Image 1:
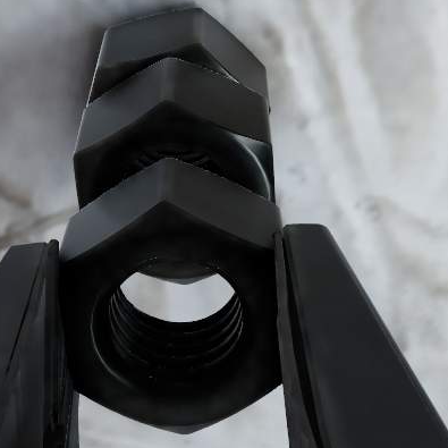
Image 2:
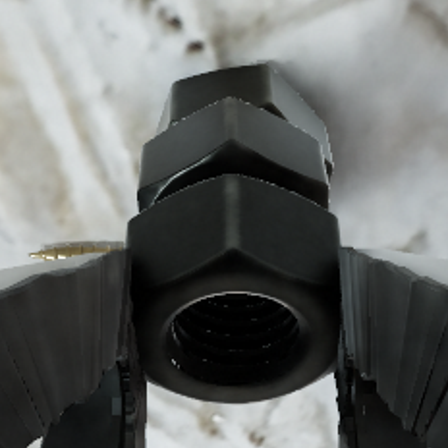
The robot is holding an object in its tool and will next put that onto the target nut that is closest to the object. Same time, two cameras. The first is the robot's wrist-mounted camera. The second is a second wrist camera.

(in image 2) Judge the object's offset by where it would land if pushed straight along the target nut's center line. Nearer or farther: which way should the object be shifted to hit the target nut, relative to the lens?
Farther
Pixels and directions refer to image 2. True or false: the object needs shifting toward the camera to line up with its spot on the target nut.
False
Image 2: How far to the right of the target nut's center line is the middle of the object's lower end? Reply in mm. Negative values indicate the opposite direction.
0
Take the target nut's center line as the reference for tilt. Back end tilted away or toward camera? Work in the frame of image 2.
away
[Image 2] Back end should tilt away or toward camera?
toward
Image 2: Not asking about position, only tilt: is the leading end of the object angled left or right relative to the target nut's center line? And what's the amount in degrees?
Right, 1.0°
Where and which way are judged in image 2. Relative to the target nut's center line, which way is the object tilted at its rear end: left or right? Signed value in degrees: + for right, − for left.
-1.0
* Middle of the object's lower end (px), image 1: (178, 262)
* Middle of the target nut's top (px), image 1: (176, 203)
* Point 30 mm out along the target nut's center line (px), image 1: (164, 429)
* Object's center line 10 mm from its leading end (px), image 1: (175, 317)
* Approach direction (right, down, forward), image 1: [0.03, -0.45, 0.89]
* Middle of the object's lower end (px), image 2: (234, 253)
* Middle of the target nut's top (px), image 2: (235, 240)
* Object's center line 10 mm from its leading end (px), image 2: (235, 327)
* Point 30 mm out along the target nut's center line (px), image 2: (244, 440)
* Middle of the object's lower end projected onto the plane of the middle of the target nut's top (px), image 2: (233, 219)
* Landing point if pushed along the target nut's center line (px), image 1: (179, 225)
